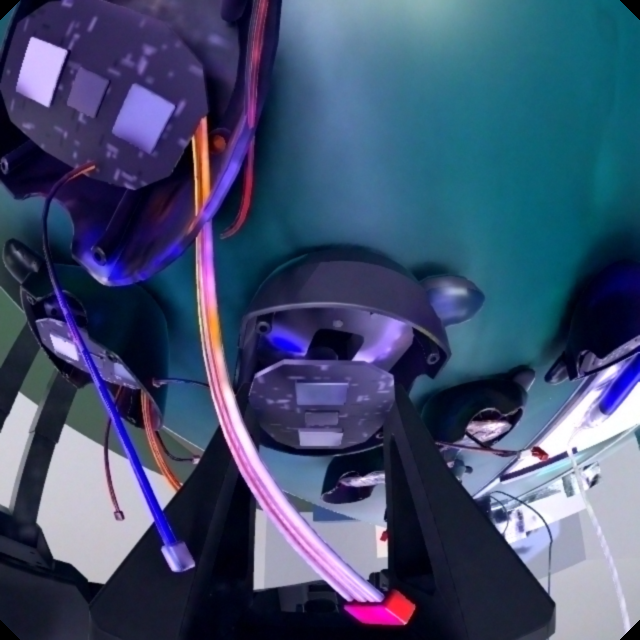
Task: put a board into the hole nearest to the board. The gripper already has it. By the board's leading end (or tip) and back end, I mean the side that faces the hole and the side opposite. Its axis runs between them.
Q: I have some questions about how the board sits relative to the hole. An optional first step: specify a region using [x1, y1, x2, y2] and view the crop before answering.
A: [250, 240, 450, 440]
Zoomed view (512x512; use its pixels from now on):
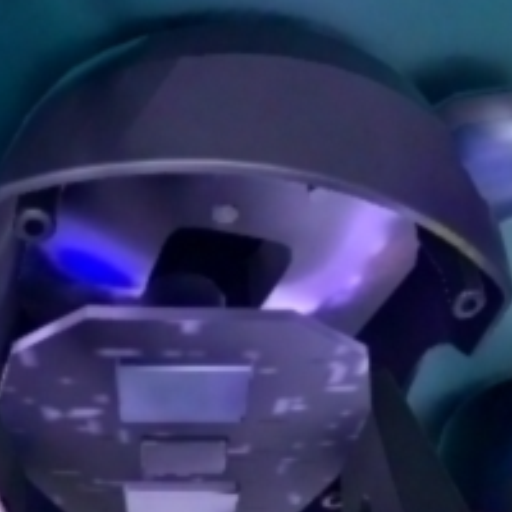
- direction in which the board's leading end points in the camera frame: [-0.01, -0.75, 0.66]
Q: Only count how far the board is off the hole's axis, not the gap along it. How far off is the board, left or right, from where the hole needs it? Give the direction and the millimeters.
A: 5.5 mm left
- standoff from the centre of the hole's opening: 13.0 mm
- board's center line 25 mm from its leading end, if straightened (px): (182, 459)
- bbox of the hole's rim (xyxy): [138, 221, 302, 318]
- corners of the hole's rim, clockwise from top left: (173, 221), (302, 245), (254, 318), (138, 299)
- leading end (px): (181, 293)
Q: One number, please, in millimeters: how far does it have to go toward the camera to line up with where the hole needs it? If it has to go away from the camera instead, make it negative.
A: -12.9 mm
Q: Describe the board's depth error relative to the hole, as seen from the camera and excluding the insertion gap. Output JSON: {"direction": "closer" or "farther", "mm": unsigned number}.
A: {"direction": "closer", "mm": 12.9}
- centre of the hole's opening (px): (217, 273)
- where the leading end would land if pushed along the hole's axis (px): (181, 222)
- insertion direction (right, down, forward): [0.00, -0.74, 0.67]
